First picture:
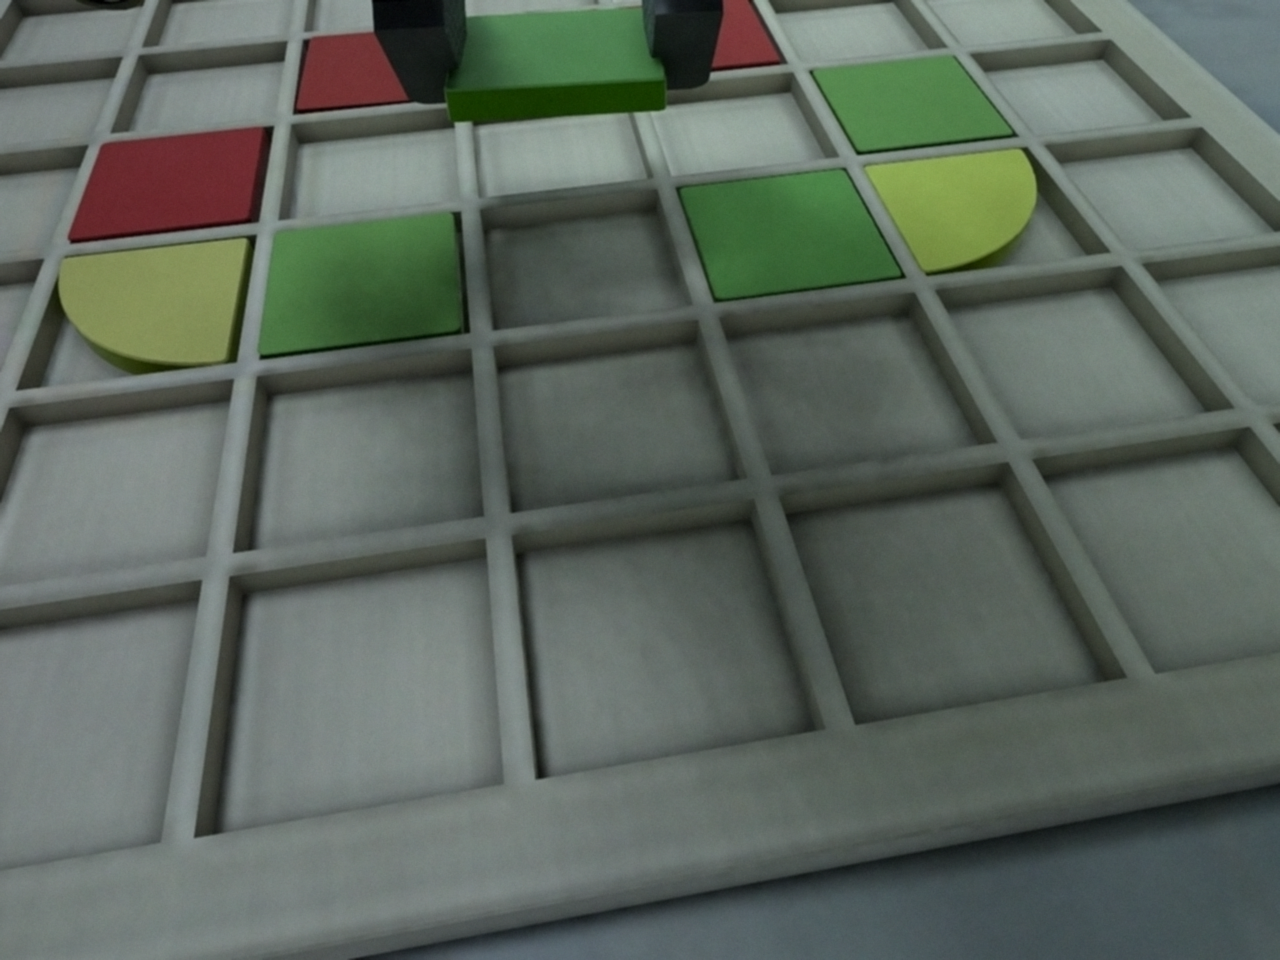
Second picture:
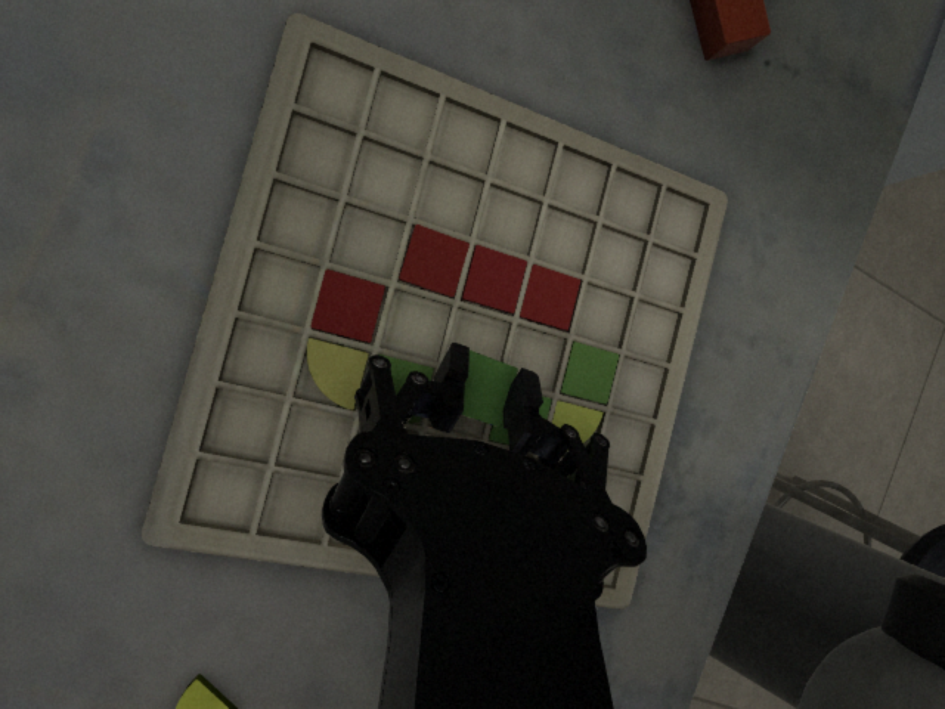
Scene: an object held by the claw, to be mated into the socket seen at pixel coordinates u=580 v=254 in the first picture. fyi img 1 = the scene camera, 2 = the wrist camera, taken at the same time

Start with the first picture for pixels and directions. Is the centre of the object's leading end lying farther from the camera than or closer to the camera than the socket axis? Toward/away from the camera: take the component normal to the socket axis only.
Farther
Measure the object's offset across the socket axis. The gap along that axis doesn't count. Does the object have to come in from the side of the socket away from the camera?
Yes
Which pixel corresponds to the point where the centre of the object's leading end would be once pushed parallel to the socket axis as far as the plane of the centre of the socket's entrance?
[570, 210]
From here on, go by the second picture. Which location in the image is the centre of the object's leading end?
[479, 387]
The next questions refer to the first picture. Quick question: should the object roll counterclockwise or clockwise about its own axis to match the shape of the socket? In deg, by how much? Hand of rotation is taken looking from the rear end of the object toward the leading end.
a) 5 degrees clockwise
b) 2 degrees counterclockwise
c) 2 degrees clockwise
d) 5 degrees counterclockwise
d
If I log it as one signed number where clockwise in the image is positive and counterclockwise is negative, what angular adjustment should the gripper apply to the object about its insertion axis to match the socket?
-5°
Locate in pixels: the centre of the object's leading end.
[557, 75]
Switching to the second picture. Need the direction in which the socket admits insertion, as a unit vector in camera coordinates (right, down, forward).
[-0.24, -0.03, 0.97]
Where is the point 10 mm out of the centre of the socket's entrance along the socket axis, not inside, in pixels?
[467, 408]
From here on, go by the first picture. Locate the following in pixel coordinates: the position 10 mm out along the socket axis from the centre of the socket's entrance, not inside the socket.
[575, 192]
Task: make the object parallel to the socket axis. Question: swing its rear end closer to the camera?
Yes
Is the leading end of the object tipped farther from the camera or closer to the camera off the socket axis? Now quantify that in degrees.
7 degrees closer
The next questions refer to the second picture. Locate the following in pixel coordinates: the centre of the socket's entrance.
[462, 405]
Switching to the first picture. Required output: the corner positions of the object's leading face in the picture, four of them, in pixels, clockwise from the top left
[464, 45], [650, 35], [667, 110], [448, 122]
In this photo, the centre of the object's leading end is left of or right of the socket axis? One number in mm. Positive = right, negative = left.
-0.9
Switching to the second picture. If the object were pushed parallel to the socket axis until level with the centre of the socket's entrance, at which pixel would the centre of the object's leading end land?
[467, 383]
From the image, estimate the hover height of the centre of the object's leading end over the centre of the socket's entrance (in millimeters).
20.2
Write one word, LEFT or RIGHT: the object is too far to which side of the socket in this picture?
RIGHT
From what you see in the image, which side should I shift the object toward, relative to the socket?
The left
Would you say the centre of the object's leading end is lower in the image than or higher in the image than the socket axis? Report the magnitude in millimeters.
10.1 mm higher
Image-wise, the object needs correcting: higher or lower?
Lower
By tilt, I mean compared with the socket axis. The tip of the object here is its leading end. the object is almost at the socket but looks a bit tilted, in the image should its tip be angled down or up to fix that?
its tip should be angled up.
